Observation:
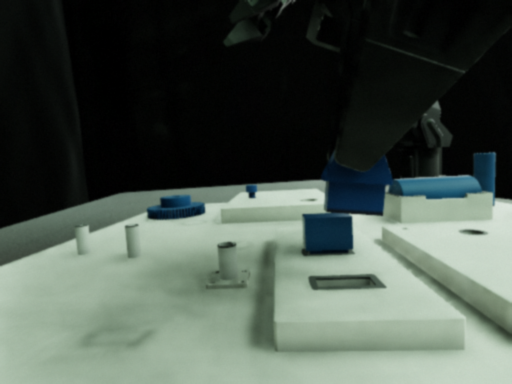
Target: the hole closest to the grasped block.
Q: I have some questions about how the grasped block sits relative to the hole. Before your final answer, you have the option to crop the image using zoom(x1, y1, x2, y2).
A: zoom(280, 160, 440, 320)
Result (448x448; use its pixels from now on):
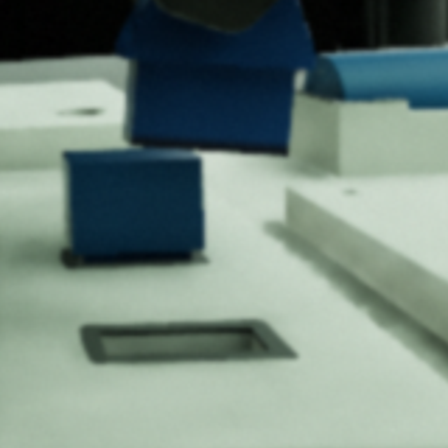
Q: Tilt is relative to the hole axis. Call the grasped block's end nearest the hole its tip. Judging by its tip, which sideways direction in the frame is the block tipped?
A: Left
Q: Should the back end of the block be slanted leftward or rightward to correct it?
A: It should be slanted leftward.
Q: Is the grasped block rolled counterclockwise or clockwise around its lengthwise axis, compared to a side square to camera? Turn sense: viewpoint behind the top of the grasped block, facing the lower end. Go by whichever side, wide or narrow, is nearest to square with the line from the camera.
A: counterclockwise
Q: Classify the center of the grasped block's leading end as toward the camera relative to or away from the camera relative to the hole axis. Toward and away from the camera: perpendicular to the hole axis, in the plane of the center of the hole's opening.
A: away
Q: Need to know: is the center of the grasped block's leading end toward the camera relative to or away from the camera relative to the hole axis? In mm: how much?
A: away, 1 mm
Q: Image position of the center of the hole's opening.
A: [180, 340]
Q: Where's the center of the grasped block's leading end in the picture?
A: [202, 147]
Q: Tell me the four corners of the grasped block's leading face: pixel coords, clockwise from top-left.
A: [122, 138], [270, 148], [288, 156], [130, 146]
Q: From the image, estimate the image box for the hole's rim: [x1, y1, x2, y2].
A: [97, 326, 271, 355]
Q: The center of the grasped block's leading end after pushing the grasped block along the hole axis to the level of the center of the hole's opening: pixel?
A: [207, 337]
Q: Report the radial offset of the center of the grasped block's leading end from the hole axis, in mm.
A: 3 mm
